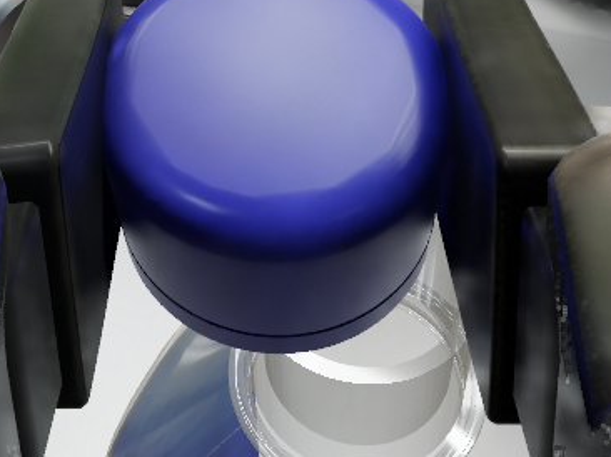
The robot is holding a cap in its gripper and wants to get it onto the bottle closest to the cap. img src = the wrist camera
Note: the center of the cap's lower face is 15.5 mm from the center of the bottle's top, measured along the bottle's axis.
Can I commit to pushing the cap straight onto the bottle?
Not yet. Swing the cap's tail end 8 deg farther from the camera, pivoting on its lower end. Move the cap 8.7 mm right and 2.7 mm farther from the camera. Then slide it straight on.
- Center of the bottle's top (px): (360, 273)
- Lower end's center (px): (274, 204)
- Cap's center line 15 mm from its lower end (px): (271, 120)
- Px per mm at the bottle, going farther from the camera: 8.1
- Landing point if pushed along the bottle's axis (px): (279, 292)
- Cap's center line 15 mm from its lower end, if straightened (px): (269, 101)
